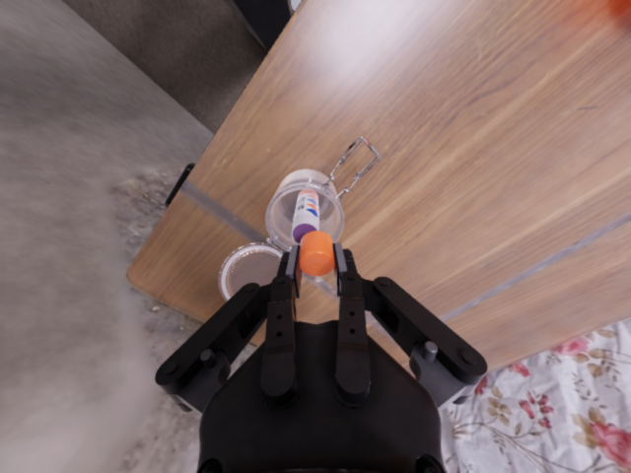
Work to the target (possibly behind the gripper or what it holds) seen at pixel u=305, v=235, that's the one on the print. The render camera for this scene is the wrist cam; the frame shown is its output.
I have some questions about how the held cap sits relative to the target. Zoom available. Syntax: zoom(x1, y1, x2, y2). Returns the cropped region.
zoom(260, 190, 360, 290)
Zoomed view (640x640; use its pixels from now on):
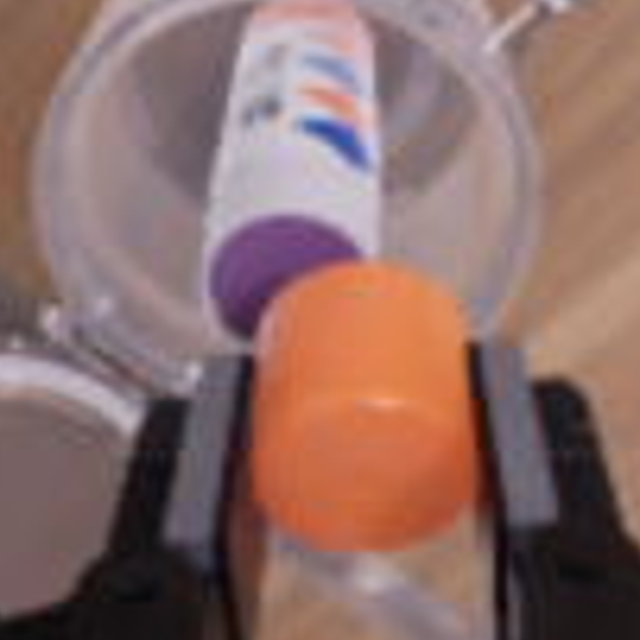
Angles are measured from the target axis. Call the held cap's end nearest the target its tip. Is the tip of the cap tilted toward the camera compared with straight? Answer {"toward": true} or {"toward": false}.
{"toward": true}
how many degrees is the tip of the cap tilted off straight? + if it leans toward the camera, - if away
+9°
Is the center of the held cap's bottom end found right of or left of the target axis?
Right
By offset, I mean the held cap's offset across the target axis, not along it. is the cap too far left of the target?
no
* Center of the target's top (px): [289, 288]
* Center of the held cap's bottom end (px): [362, 343]
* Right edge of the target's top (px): [379, 291]
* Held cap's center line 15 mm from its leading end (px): [363, 423]
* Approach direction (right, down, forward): [-0.01, -0.50, 0.87]
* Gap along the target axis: 13.9 mm
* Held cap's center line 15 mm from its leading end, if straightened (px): [363, 409]
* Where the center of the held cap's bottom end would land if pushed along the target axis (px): [361, 291]
